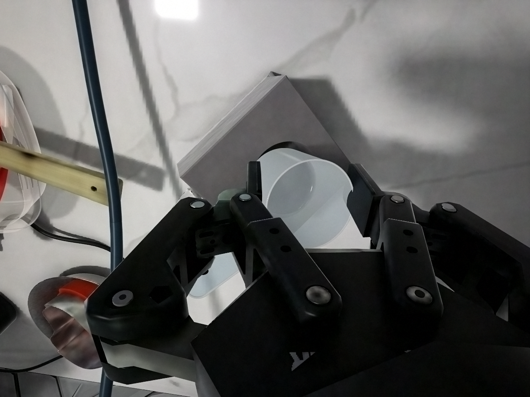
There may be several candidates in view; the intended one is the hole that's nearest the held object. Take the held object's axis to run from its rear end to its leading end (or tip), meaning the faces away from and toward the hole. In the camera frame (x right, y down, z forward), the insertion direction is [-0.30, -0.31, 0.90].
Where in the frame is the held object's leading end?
[281, 183]
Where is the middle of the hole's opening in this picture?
[287, 179]
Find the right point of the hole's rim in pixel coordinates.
[321, 176]
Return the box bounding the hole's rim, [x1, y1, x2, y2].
[251, 141, 321, 214]
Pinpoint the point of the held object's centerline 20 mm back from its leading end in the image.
[292, 191]
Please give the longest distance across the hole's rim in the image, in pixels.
75
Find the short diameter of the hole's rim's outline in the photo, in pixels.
67
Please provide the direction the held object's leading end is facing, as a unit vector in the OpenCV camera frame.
[-0.27, -0.29, 0.92]
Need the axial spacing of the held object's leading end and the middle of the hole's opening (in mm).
1
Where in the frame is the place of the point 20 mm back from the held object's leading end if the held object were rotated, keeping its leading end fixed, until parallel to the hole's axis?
[292, 192]
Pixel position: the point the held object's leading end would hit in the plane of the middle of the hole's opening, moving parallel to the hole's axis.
[280, 182]
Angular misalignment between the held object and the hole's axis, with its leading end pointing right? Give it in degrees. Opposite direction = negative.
1
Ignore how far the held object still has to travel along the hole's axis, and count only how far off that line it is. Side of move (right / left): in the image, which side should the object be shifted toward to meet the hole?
Right
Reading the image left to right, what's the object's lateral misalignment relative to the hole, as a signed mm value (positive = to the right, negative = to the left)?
-5 mm
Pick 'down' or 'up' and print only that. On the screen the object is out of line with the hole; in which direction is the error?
down
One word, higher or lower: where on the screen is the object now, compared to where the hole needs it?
lower
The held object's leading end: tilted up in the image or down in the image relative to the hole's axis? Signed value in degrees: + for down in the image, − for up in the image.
1
